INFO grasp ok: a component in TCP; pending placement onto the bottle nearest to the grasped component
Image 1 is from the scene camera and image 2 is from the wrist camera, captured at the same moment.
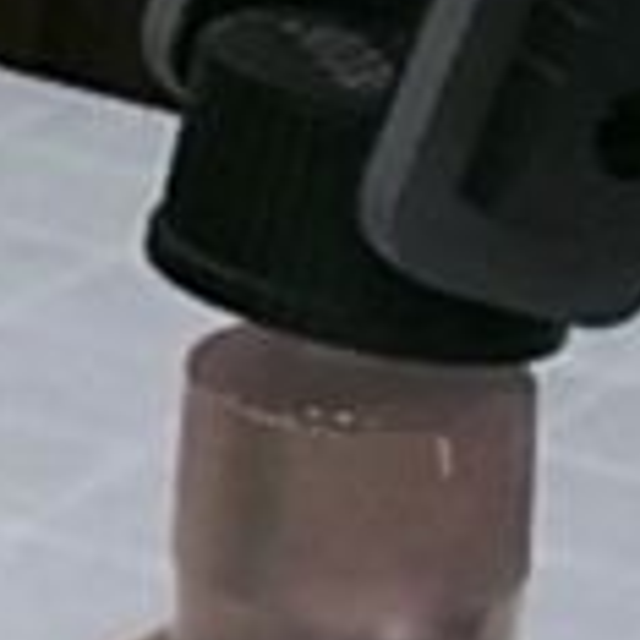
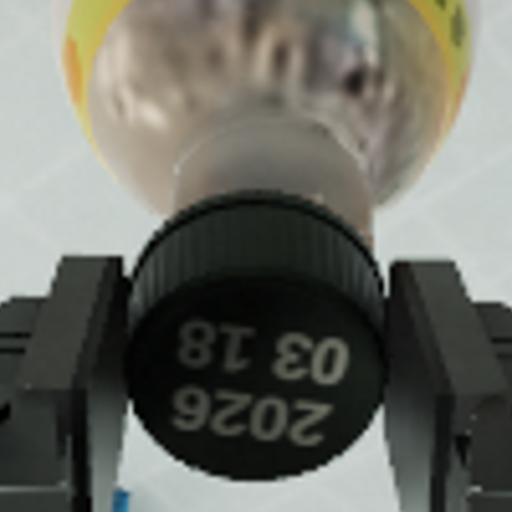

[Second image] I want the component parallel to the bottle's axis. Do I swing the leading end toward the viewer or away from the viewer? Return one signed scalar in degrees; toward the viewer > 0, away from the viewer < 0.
9

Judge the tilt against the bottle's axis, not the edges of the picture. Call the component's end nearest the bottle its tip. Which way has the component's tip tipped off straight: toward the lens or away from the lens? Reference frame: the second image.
Away from the lens, by 9°.

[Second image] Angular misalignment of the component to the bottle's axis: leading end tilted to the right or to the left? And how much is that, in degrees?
0 degrees

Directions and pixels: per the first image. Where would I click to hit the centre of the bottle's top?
(362, 374)

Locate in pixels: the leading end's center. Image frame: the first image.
(355, 294)

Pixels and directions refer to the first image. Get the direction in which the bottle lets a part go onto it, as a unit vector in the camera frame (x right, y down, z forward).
[-0.07, 0.94, 0.34]

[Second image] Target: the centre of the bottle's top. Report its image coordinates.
(272, 274)

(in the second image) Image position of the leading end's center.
(256, 303)

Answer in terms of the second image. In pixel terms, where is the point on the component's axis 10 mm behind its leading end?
(256, 350)

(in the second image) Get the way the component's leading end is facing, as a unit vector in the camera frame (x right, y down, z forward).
[0.00, -0.41, 0.91]

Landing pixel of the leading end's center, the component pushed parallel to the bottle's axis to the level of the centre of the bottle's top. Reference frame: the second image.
(255, 274)

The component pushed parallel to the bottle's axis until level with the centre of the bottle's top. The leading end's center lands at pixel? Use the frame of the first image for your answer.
(349, 365)
